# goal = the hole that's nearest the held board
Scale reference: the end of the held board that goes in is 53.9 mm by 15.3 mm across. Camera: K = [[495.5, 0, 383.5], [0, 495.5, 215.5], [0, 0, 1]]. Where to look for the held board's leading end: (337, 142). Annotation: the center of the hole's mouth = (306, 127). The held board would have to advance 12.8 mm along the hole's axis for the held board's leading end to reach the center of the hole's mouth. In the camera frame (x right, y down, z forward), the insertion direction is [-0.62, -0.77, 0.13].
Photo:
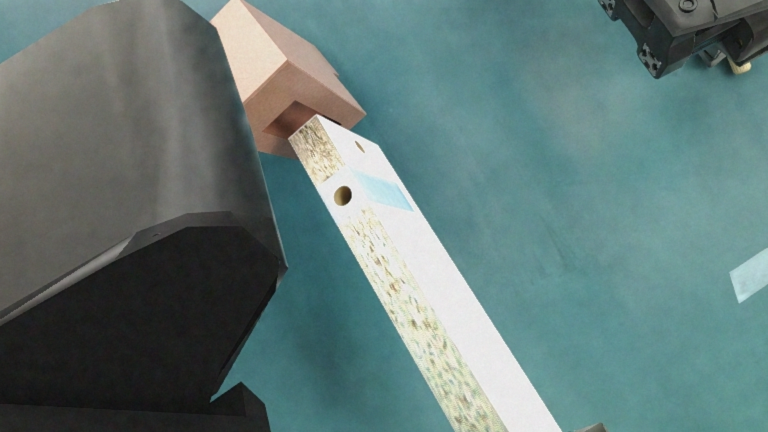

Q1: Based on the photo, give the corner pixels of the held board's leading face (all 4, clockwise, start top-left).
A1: (288, 138), (316, 113), (377, 144), (353, 164)
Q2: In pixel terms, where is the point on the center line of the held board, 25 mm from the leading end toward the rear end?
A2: (364, 187)
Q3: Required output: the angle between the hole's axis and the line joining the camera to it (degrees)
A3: 69.2
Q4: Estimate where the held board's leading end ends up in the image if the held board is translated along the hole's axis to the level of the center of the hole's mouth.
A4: (319, 120)
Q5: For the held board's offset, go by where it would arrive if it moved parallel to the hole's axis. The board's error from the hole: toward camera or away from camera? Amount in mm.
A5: Away from camera, 2.8 mm.
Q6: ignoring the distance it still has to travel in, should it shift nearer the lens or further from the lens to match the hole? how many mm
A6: nearer the lens, 2.8 mm
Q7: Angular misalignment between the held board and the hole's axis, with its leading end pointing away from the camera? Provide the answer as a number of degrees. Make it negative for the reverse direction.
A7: 10.8
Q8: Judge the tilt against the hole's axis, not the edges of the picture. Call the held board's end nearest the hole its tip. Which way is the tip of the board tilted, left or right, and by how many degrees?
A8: Right, 6.8 degrees
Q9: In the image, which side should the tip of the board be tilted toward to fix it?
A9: Left
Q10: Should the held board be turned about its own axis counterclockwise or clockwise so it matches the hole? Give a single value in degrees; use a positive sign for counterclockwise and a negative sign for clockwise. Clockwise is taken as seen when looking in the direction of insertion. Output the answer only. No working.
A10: -5.7
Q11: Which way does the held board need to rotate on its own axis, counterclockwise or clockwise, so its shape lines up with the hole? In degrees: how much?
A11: 5.7° clockwise
